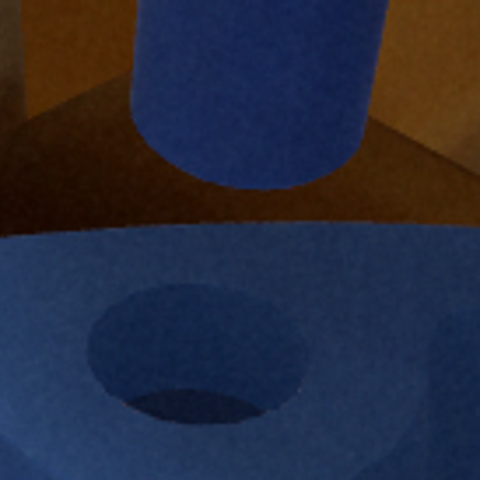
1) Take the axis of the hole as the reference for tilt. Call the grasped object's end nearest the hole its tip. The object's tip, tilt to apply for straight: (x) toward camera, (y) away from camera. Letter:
x
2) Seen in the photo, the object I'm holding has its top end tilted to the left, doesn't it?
No
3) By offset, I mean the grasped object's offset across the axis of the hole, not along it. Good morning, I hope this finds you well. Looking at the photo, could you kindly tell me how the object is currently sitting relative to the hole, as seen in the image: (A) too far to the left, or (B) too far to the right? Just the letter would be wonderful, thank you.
B
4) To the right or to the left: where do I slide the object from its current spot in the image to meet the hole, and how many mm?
To the left, 2.5 mm
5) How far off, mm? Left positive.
-2.5 mm
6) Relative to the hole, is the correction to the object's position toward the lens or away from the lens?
Toward the lens
